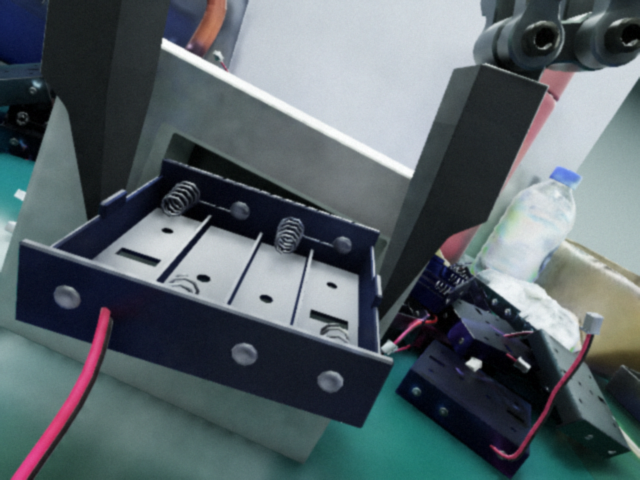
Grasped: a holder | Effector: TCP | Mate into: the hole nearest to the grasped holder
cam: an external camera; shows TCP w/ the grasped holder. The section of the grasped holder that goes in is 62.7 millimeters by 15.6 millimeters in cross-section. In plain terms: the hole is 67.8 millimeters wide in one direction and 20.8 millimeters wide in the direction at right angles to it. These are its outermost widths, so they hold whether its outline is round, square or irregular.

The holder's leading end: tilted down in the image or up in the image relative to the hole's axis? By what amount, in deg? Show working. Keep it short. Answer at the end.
Leading end at x=266, y=218
50 mm back along its center line: x=215, y=314
If it were straight, that would be at x=221, y=283
The difference has a component of 32.0 px down in the image
At about 5.13 px/mm, that's 32.0 / 5.13 = 6.2 mm
Its tail end leans asin(6.2 / 50) = 7° that way, so its leading end points up in the image
So: up, 7°

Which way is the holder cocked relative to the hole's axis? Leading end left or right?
right

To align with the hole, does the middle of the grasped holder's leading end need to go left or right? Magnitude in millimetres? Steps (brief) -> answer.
Leading end at x=266, y=218, hole at x=267, y=219
Gap along the axis ≈ 2.2 mm
Pushed straight in, it lands at x=268, y=216
Its miss has a component of 0.2 px right
Scale that way ≈ 3.43 px/mm
Offset = 0.2 / 3.43 = 0.1 mm
So: left, 0.1 mm

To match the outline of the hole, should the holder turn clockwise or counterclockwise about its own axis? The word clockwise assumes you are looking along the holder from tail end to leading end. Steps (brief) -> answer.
Across its leading end, its midline runs from x=160, y=182 to x=370, y=253
Matched to the hole, that would run from x=164, y=168 to x=363, y=266
So it's rolled about 8° counterclockwise
So: clockwise

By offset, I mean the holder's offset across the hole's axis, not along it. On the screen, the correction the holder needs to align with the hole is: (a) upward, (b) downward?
(b) downward

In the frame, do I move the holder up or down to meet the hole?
down

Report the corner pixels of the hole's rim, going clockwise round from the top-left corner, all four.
x=173, y=131, x=388, y=241, x=354, y=300, x=147, y=197

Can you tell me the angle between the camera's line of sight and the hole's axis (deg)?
16°

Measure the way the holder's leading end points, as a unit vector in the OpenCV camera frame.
[0.08, -0.39, 0.92]

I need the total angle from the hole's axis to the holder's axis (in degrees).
7°
